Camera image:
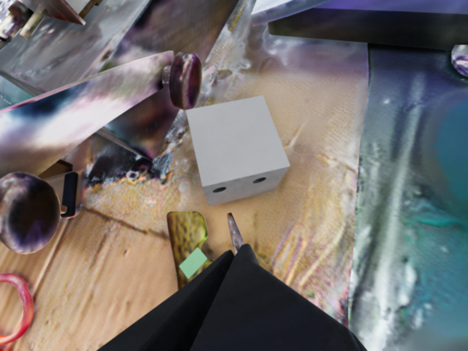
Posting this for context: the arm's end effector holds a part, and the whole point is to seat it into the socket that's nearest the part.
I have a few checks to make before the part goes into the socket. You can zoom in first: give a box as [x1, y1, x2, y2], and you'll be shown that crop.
[180, 170, 280, 270]
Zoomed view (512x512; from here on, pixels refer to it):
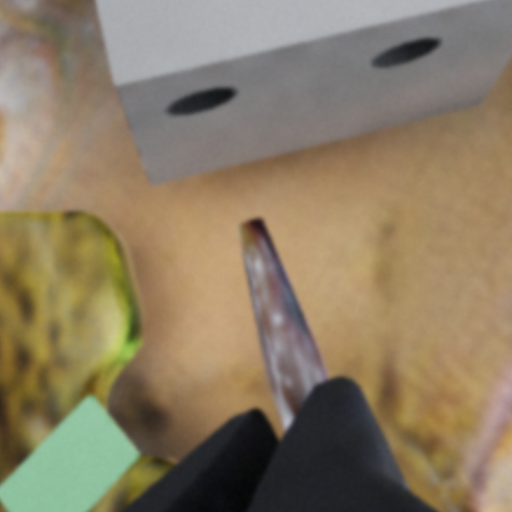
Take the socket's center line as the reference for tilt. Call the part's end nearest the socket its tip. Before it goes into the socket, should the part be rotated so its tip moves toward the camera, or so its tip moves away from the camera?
It should be rotated so its tip moves toward the camera.
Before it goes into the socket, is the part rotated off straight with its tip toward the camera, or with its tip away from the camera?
It's rotated with its tip away from the camera.
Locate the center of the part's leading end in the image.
(249, 221)
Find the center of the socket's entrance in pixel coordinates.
(201, 101)
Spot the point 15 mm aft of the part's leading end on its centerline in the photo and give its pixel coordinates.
(295, 371)
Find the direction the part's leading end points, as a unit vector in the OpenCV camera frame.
[-0.29, -0.83, 0.47]
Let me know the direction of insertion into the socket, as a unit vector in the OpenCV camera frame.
[-0.25, -0.90, 0.35]
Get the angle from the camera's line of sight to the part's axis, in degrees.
71 degrees
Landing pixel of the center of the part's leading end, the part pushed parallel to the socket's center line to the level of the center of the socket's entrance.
(216, 91)
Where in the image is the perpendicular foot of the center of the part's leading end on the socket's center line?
(233, 230)
